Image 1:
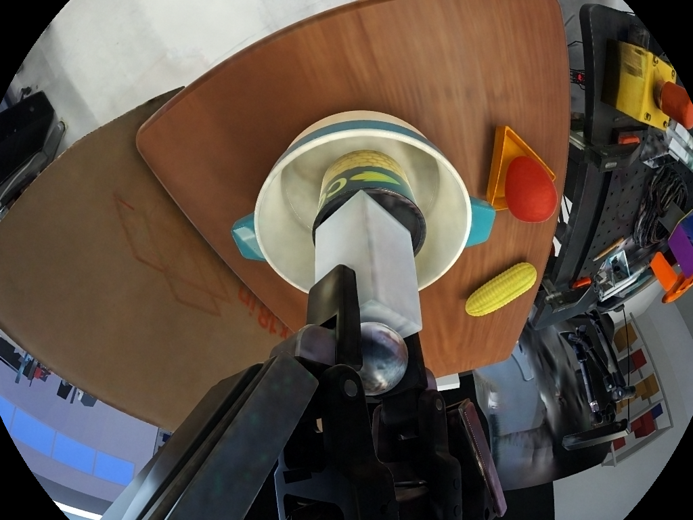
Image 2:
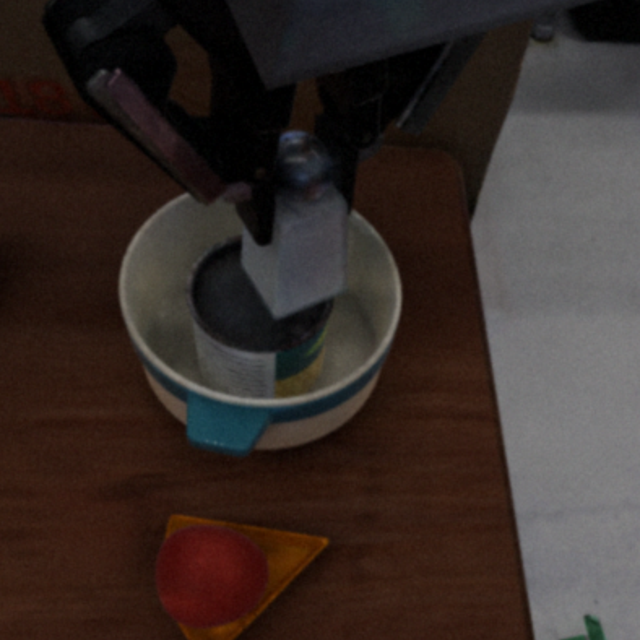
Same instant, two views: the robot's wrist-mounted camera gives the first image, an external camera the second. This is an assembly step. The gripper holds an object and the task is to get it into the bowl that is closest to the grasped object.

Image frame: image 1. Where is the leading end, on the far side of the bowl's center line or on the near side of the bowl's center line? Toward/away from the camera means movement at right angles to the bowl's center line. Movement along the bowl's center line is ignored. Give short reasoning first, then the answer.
Image 1: leading end at [363, 230], bowl at [364, 240]
Image 2: leading end at [294, 279], bowl at [265, 281]
Let g be the gap along the axis, d the offset away from image 1's camera, and s the offset to the right in image 1
s ≈ -0.1 mm
In image 1 it looks -5.2 mm out along the axis: 0.66 g + 0.75 d = -5.2
In image 2 it looks 12.6 mm across the axis (right is positive): -0.97 d - 0.26 s = 12.6
Solving: g = 6.9 mm, d = -13.0 mm
=> near side
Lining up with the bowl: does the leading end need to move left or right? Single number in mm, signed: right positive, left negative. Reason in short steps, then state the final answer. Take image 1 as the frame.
Leading end at [363, 230], bowl at [364, 240]
Gap along the axis ≈ 6.9 mm
Pushed straight in, it lands at [362, 221]
Its miss has a component of 0.2 px left
Scale that way ≈ 1.84 px/mm
Offset = 0.2 / 1.84 = 0.1 mm
=> 0.1
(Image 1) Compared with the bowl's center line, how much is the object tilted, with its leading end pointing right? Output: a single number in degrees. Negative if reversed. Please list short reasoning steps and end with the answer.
Leading end at [363, 230]
50 mm back along its center line: [368, 315]
If it were straight, that would be at [368, 314]
The difference has a component of 0.0 px left
At about 2.65 px/mm, that's 0.0 / 2.65 = 0.0 mm
Its tail end leans asin(0.0 / 50) = 0° that way
=> 0
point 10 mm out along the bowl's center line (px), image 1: [365, 252]
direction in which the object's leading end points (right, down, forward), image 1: [0.01, -0.72, 0.69]
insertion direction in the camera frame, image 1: [0.01, -0.71, 0.70]
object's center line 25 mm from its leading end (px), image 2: [295, 243]
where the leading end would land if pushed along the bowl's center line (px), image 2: [294, 288]
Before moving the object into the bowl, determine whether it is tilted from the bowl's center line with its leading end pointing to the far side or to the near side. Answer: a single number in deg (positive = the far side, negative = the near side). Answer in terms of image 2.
0
